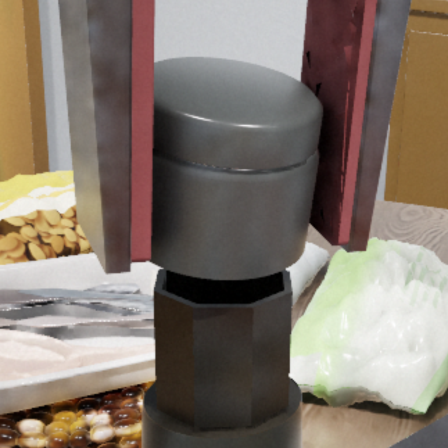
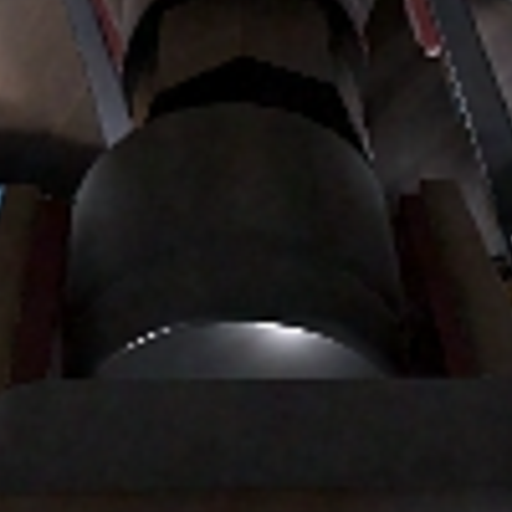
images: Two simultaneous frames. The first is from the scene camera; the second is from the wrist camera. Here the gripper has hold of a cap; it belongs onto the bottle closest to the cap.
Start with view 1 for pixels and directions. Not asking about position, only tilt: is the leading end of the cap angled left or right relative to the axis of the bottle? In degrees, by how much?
Left, 5°

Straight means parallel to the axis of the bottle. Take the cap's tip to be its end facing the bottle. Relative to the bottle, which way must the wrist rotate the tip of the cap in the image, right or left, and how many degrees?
Right, 5 degrees

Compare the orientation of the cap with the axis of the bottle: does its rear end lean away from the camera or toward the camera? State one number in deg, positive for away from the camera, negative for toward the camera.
-10

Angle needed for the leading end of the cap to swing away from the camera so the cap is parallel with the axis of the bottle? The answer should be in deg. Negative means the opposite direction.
-10

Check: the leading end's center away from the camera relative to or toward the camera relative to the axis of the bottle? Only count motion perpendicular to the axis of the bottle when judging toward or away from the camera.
Toward

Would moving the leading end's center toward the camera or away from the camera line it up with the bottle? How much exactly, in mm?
Away, 3 mm
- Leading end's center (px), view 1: (216, 233)
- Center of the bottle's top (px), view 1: (224, 280)
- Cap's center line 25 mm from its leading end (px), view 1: (229, 97)
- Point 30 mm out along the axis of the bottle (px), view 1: (225, 117)
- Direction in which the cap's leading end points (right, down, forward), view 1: [-0.21, 0.85, 0.49]
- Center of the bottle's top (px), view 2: (248, 169)
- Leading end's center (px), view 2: (228, 233)
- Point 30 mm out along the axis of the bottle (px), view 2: (255, 328)
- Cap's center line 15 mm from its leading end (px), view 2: (233, 340)
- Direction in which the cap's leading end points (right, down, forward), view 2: [0.01, -0.63, 0.78]
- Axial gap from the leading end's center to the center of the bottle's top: 10 mm
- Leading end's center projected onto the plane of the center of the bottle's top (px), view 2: (227, 186)
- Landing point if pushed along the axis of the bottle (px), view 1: (216, 285)
